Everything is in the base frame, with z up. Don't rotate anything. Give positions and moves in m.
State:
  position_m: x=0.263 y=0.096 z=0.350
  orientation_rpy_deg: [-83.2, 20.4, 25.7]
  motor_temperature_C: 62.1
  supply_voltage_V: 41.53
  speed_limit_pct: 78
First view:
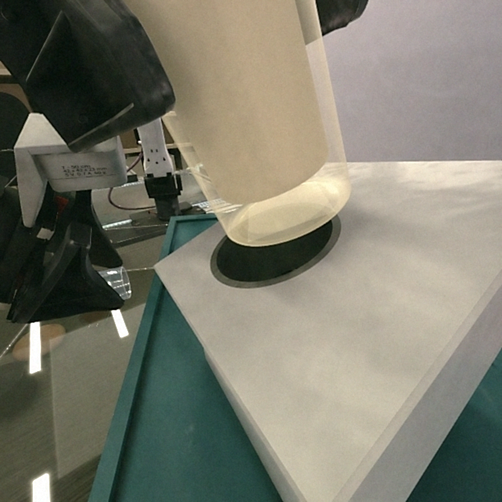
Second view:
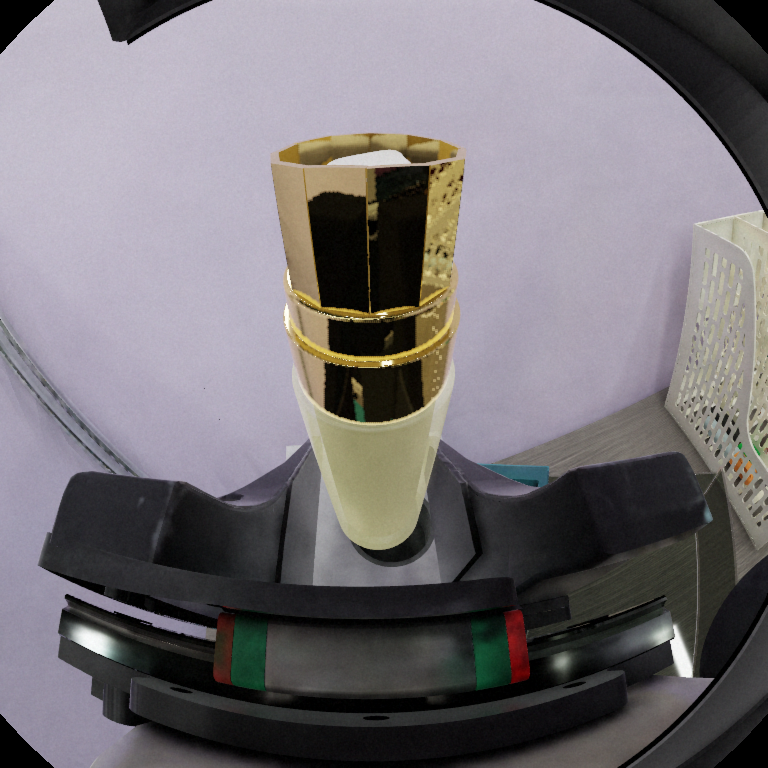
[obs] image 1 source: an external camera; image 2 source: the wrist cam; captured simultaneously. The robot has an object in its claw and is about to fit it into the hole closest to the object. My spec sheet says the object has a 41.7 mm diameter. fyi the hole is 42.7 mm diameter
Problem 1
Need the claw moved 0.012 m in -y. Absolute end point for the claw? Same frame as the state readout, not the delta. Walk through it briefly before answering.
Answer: Now at x=0.263 y=0.096 z=0.350
Move by x=0.000 y=-0.012 z=0.000
x: 0.263 + 0.000 = 0.263
y: 0.096 - 0.012 = 0.084
z: 0.350 + 0.000 = 0.350
=> x=0.263 y=0.084 z=0.350
